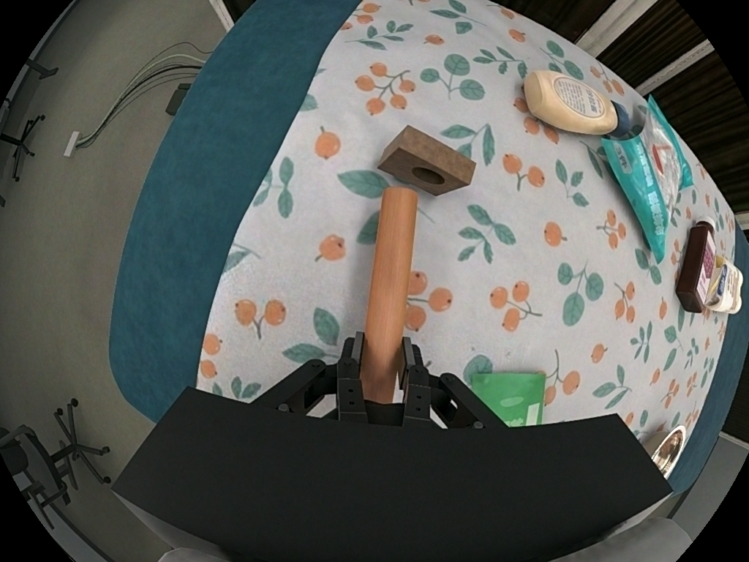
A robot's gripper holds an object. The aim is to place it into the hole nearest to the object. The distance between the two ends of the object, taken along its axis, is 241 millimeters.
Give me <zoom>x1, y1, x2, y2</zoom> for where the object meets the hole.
<zoom>310, 100, 530, 320</zoom>
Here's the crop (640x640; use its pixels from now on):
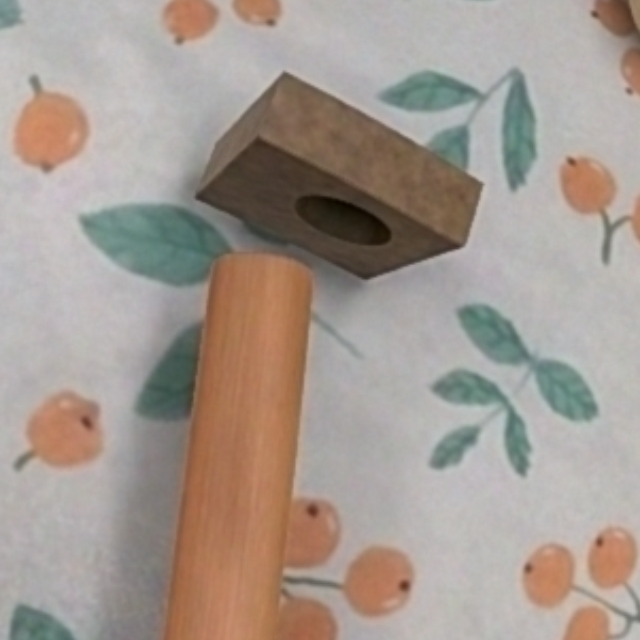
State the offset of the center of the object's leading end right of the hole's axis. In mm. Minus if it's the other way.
-15
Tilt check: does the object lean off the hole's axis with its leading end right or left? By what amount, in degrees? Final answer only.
left, 13°
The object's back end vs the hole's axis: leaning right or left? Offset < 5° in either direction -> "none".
right
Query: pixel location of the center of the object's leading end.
[263, 268]
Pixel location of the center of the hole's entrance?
[342, 221]
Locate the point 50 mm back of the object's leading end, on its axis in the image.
[241, 460]
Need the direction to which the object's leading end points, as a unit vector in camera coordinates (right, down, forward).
[0.12, -0.99, 0.02]
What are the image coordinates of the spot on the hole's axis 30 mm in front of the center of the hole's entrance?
[307, 322]
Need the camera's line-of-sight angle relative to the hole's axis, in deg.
67°
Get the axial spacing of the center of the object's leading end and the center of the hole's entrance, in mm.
21 mm
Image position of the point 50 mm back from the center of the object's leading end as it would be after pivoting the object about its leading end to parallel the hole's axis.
[196, 449]
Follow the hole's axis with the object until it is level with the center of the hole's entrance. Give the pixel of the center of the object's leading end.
[288, 199]
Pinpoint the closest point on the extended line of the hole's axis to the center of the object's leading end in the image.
[318, 290]
